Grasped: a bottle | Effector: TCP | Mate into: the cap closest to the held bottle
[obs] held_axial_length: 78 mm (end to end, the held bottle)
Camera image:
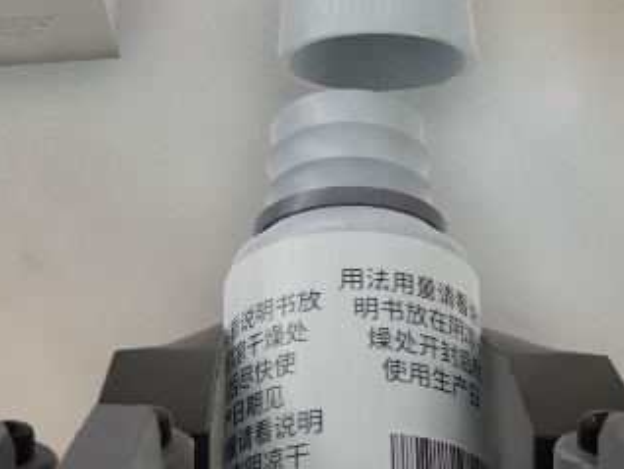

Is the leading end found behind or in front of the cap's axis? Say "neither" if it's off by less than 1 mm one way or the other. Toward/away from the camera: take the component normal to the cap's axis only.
neither
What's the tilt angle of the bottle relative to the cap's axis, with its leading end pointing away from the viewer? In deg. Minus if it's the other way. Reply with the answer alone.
14
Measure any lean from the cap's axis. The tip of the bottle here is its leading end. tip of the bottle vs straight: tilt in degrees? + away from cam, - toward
+14°
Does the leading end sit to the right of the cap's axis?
No
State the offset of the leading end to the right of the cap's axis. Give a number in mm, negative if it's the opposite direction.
-4.4
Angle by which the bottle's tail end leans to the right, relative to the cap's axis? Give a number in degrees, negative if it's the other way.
1
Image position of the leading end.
[346, 129]
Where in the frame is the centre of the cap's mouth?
[377, 63]
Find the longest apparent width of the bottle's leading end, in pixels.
153 px
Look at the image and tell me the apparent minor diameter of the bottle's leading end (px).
78 px
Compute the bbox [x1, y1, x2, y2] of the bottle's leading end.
[270, 89, 423, 167]
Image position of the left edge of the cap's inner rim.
[286, 64]
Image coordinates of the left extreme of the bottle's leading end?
[270, 131]
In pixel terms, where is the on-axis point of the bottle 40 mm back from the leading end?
[353, 405]
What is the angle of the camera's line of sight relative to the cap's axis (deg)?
71°
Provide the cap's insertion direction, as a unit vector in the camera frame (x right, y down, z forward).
[0.02, -0.91, 0.41]
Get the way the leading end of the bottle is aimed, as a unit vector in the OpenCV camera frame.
[0.02, -0.79, 0.62]
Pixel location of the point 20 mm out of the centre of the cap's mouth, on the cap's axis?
[379, 201]
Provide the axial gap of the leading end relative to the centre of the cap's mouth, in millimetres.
9.7 mm
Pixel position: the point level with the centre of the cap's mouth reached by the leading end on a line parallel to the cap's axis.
[346, 63]
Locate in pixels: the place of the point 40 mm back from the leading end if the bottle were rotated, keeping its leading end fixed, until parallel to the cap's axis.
[349, 425]
